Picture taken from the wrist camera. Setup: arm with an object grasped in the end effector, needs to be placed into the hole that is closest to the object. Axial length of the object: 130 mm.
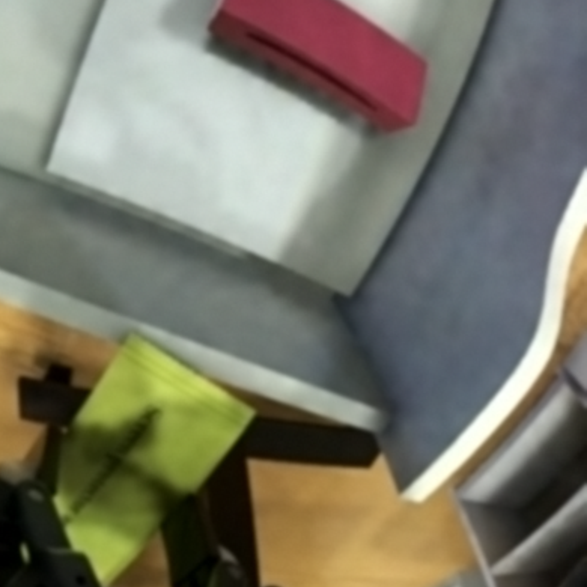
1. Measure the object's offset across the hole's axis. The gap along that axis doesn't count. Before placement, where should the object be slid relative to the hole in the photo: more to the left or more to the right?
It should be slid more to the right.

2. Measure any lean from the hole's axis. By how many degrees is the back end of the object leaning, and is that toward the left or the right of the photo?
11°, toward the left.
